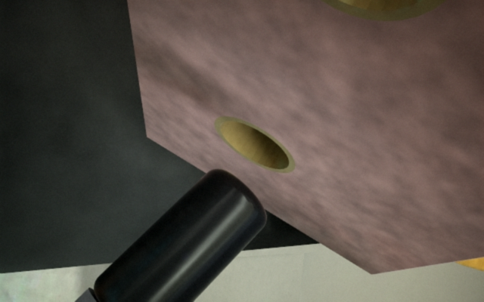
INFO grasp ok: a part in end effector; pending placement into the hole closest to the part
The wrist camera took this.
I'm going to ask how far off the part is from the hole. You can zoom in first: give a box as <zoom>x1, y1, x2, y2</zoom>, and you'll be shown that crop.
<zoom>120, 2, 420, 302</zoom>
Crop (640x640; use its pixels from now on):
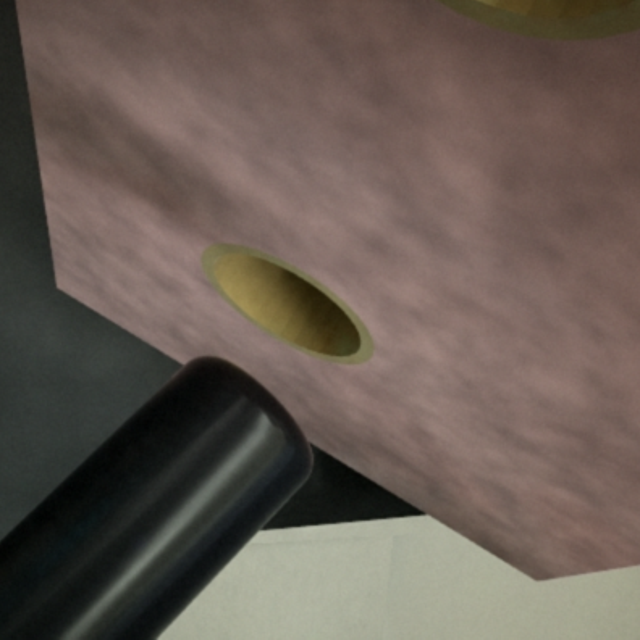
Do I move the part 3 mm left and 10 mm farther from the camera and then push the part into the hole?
No. Swing the part's back end 13° right, pivoting on its leading end. Then make that move, and slide it straight in.
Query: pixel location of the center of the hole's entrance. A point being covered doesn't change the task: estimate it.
(285, 306)
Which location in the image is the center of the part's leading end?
(262, 405)
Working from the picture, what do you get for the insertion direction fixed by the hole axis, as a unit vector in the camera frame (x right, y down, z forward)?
[0.50, -0.80, 0.34]
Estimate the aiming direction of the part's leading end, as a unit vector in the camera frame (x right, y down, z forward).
[0.68, -0.66, 0.30]
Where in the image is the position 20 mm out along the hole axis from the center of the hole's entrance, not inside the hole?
(163, 502)
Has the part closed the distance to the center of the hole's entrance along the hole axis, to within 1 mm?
No
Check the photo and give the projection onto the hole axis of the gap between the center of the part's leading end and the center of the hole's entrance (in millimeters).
12 mm
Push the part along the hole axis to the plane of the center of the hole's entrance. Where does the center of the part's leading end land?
(336, 284)
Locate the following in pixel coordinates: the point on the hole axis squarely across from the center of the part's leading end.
(217, 415)
